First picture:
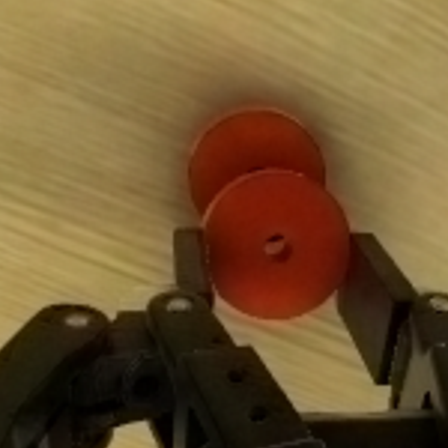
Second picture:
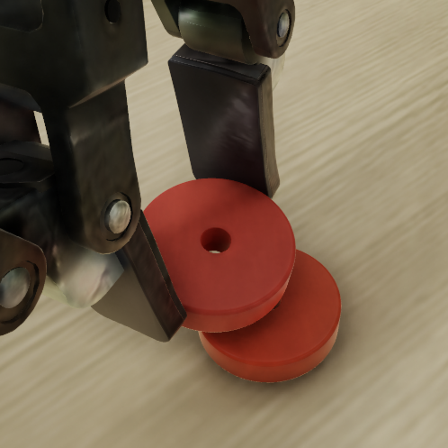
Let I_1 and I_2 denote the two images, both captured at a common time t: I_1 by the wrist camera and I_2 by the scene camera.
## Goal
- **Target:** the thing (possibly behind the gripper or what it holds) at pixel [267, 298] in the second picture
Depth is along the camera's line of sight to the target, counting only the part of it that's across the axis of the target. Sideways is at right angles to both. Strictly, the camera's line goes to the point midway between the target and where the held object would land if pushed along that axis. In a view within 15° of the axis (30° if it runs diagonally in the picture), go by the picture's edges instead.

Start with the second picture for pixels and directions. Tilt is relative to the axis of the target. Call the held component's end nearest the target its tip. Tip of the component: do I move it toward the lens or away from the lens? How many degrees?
Toward the lens, 6.8°

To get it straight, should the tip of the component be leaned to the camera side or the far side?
Lean it 6.8° to the camera side.

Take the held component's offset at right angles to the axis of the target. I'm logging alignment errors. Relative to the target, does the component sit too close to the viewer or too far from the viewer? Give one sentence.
It sits too far from the viewer.

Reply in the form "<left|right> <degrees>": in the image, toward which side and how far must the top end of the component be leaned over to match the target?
left 7.5

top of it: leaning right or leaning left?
right

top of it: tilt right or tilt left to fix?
left

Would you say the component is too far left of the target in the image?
Yes

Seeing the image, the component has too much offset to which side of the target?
The left

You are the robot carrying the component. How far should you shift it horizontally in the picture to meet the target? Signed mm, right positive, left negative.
+12.5 mm
